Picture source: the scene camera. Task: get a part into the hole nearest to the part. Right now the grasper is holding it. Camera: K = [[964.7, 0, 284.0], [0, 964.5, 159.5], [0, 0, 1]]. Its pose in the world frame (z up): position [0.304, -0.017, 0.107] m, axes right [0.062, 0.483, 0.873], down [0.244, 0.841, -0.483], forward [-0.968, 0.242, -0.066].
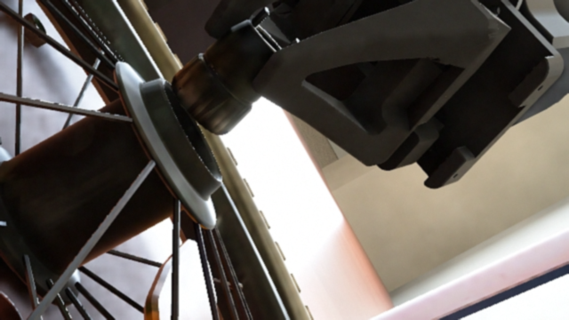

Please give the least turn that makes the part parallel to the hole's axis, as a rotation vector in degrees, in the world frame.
[-15, -5, 0]
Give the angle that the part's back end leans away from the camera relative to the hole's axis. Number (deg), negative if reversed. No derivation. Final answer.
-8
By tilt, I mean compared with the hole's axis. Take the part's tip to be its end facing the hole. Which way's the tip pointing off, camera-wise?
Away from the camera.
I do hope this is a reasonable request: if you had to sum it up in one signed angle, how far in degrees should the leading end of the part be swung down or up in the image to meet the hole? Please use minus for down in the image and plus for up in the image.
+14°
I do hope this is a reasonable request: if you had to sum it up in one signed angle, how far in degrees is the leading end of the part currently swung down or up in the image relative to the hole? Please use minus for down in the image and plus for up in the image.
-14°
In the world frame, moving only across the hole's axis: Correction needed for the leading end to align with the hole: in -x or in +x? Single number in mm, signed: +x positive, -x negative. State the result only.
-4.9
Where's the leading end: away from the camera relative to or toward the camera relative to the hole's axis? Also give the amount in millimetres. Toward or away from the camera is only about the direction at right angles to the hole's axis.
Unclear from this view: probably between 9.0 mm toward and 1.0 mm away. I'd look again from closer, or from another side.
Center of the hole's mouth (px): [192, 130]
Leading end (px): [195, 109]
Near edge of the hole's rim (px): [186, 135]
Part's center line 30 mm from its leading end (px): [266, 42]
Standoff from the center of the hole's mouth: 4.8 mm
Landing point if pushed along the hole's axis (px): [182, 117]
